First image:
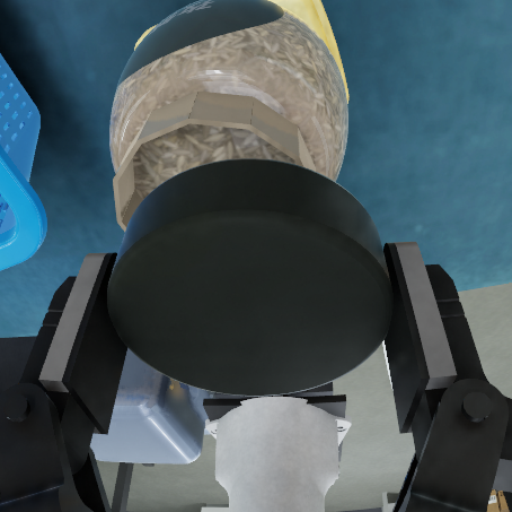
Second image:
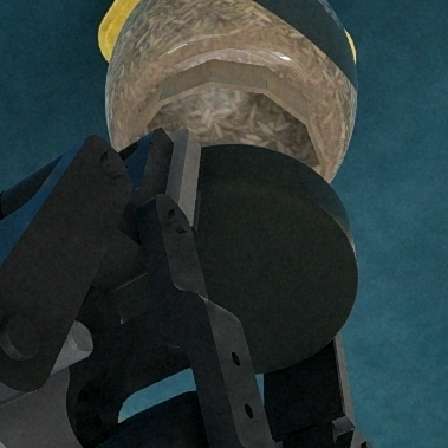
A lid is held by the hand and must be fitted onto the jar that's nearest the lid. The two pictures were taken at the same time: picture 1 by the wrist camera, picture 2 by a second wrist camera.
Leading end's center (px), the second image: (233, 244)
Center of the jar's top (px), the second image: (225, 177)
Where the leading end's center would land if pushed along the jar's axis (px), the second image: (235, 211)
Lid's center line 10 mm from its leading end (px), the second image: (232, 267)
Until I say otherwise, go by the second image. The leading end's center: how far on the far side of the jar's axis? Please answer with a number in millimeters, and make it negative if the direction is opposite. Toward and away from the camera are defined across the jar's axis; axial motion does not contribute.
11
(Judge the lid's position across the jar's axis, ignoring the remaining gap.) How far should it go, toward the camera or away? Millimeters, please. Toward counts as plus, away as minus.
+11 mm
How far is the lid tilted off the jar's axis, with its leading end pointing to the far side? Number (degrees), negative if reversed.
-1
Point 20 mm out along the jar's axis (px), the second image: (222, 216)
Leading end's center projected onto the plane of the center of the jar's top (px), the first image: (255, 220)
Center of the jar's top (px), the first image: (213, 211)
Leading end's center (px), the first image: (252, 264)
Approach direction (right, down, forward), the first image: [0.03, -0.66, 0.75]
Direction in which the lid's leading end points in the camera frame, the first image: [0.01, -0.67, 0.75]
